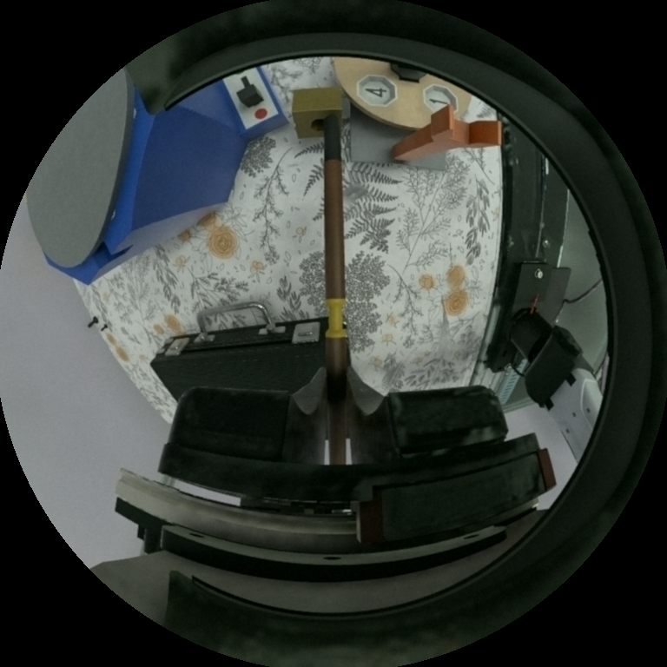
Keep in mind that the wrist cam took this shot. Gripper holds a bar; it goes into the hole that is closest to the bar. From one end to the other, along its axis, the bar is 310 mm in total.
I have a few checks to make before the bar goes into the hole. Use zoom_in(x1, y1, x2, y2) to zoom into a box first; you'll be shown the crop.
zoom_in(280, 60, 380, 160)
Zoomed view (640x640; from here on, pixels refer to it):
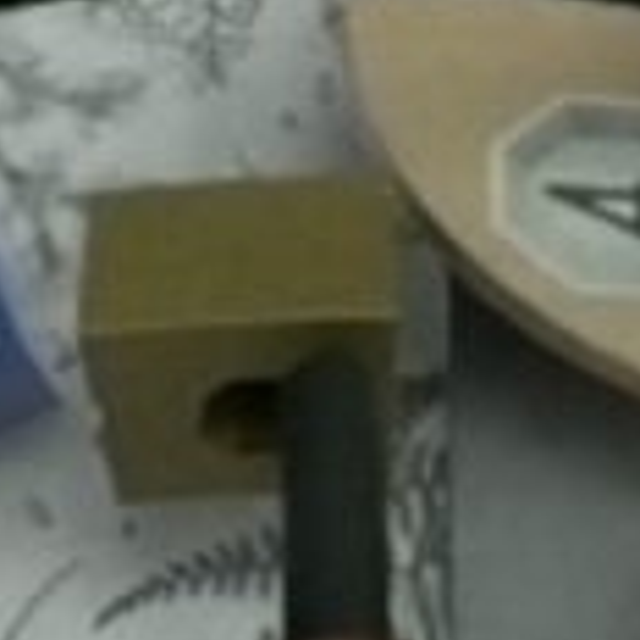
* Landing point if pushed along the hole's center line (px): [331, 360]
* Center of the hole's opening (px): [259, 417]

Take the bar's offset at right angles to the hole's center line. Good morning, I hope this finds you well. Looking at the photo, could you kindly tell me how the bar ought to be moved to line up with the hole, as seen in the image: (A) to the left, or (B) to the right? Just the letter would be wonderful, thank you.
A
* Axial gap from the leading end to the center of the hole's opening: 2.3 mm
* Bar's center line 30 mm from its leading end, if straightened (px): [337, 539]
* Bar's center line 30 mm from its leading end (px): [335, 538]
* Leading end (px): [331, 372]

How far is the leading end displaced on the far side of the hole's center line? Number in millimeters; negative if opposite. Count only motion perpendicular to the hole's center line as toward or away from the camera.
-10.8

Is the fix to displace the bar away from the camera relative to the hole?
Yes
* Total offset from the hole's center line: 14.0 mm
